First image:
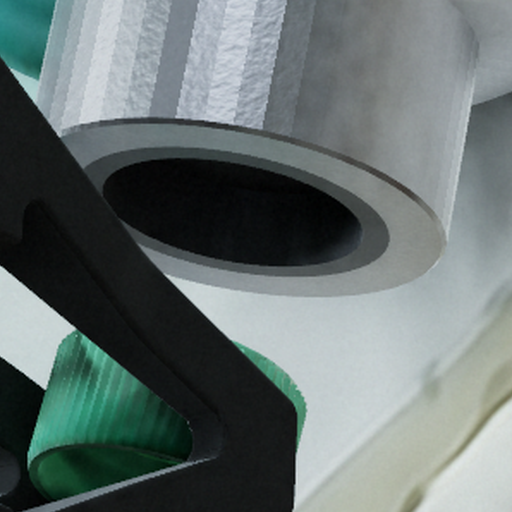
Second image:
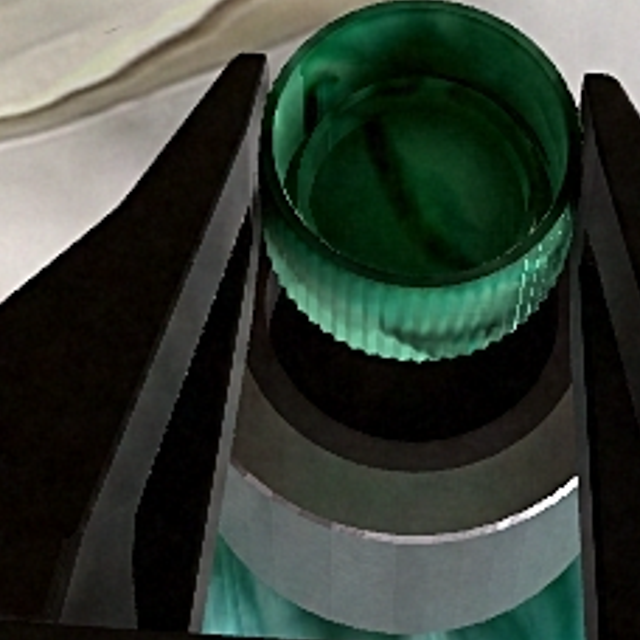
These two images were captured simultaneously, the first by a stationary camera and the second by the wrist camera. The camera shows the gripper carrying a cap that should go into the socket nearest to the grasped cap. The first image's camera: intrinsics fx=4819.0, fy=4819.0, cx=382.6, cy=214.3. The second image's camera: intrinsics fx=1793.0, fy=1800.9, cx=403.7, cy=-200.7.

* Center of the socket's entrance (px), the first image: (232, 213)
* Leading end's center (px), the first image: (184, 374)
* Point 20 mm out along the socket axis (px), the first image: (203, 361)
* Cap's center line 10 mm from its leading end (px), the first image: (164, 447)
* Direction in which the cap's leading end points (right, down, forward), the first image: [0.22, -0.88, 0.43]
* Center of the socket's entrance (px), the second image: (412, 298)
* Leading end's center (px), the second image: (416, 214)
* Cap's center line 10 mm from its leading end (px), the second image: (419, 169)
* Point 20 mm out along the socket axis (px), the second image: (418, 204)
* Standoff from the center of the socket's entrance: 22.9 mm
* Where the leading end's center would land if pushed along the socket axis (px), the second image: (409, 322)
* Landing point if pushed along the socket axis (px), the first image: (217, 204)
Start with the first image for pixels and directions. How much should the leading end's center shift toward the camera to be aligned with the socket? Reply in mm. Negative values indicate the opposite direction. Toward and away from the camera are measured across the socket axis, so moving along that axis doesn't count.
-2.0
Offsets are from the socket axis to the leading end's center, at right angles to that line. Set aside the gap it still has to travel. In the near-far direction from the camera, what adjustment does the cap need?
Move it farther from the camera.
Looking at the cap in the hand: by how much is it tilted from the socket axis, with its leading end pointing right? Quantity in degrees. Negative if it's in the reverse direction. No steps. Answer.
4
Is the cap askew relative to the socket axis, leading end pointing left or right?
Right
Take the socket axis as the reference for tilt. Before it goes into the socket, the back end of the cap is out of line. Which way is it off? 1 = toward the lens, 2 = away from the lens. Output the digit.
1
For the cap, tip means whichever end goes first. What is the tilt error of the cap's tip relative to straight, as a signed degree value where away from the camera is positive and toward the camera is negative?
+3°
